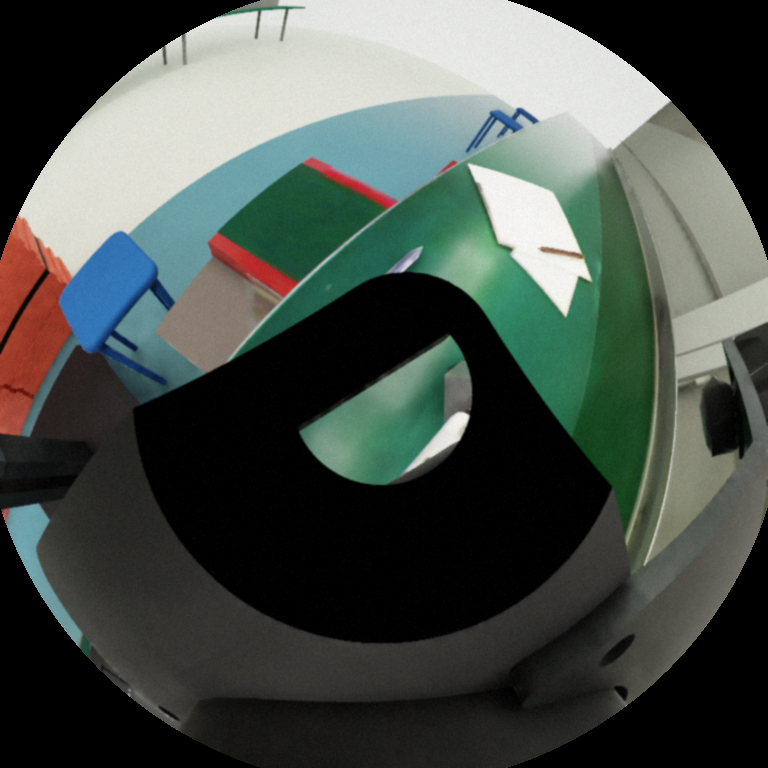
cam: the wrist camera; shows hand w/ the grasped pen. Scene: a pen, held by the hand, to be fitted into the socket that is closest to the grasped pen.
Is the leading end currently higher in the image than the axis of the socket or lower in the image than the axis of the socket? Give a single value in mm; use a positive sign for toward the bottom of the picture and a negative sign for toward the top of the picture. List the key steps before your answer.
Leading end at (470, 410), socket at (476, 407)
Gap along the axis ≈ 1.4 mm
Pushed straight in, it lands at (471, 409)
Its miss has a component of 3.8 px toward the bottom of the picture
Scale that way ≈ 1.27 px/mm
Offset = 3.8 / 1.27 = 3.0 mm
=> 3.0

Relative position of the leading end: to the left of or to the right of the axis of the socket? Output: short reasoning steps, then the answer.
Leading end at (470, 410), socket at (476, 407)
Gap along the axis ≈ 1.4 mm
Pushed straight in, it lands at (471, 409)
Its miss has a component of 4.7 px to the left
Scale that way ≈ 1.37 px/mm
Offset = 4.7 / 1.37 = 3.4 mm
=> Left
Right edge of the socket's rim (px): (489, 410)
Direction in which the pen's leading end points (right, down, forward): [0.54, -0.33, 0.78]
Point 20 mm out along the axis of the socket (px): (468, 419)
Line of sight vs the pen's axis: 30°
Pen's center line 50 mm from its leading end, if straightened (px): (445, 446)
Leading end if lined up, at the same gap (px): (475, 407)
